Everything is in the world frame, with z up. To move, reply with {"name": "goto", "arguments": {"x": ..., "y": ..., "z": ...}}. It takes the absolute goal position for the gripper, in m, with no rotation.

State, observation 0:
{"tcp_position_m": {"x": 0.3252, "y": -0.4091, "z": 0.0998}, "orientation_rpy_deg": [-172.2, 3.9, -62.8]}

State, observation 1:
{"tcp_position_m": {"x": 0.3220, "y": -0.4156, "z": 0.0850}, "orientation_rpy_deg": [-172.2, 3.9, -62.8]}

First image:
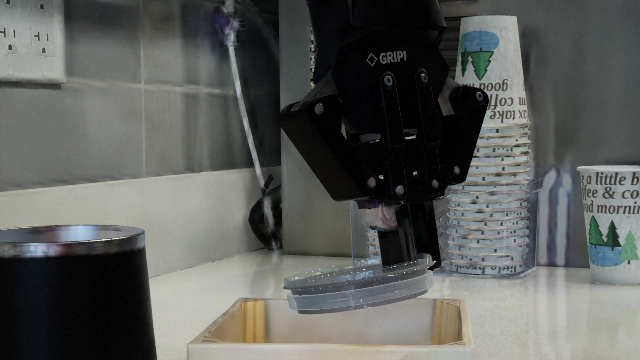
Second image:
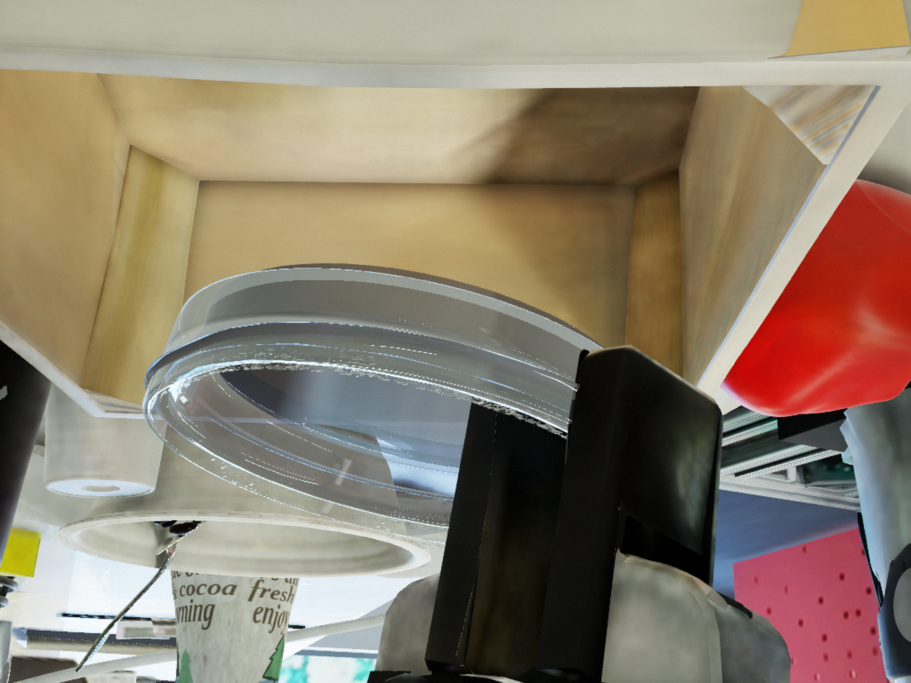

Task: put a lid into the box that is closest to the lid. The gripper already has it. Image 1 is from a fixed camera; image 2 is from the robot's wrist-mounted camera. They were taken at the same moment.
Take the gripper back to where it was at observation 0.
{"name": "goto", "arguments": {"x": 0.3252, "y": -0.4091, "z": 0.0998}}

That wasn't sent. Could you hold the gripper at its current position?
{"name": "goto", "arguments": {"x": 0.3220, "y": -0.4156, "z": 0.0850}}
